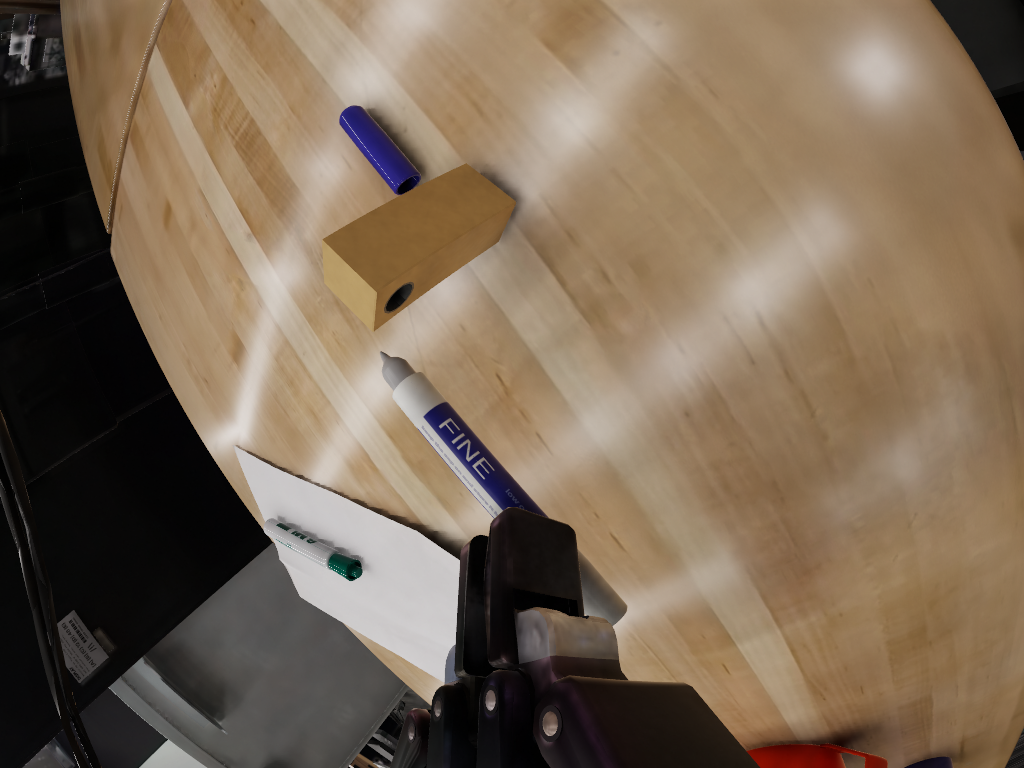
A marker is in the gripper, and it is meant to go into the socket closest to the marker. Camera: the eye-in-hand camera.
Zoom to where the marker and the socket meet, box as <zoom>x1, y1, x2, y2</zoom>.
<zoom>280, 240, 480, 440</zoom>
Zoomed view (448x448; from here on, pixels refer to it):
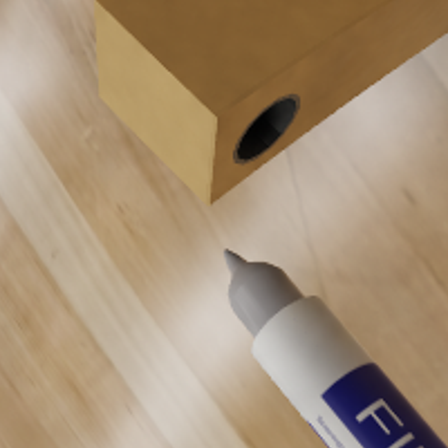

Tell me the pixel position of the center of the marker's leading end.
[225, 250]

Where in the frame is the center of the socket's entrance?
[267, 129]

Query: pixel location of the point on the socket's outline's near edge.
[257, 117]

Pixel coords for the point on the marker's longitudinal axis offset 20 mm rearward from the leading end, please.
[310, 356]

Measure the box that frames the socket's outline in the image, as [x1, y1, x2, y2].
[236, 98, 296, 160]

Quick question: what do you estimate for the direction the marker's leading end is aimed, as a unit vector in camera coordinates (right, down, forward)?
[-0.66, -0.71, 0.25]

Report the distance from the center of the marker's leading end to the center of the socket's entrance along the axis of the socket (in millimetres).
5.3 mm

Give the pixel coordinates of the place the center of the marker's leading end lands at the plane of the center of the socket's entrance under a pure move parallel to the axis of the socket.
[199, 225]

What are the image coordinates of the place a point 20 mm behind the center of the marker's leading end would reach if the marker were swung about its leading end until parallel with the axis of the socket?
[327, 350]

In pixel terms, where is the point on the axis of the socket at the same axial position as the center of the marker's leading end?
[294, 155]

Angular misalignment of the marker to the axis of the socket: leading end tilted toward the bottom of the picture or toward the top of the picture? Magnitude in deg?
up, 5°

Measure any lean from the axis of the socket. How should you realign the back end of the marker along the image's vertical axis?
Tilt it up

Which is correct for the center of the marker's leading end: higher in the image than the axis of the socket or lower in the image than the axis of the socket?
lower

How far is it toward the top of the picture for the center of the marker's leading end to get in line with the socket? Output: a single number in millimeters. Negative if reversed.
+15.6

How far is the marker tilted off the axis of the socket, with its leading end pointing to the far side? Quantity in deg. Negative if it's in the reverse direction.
+11

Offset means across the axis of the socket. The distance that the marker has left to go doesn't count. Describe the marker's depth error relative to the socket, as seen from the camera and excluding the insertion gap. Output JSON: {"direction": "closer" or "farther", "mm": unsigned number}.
{"direction": "farther", "mm": 6.8}

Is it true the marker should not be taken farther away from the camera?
Yes
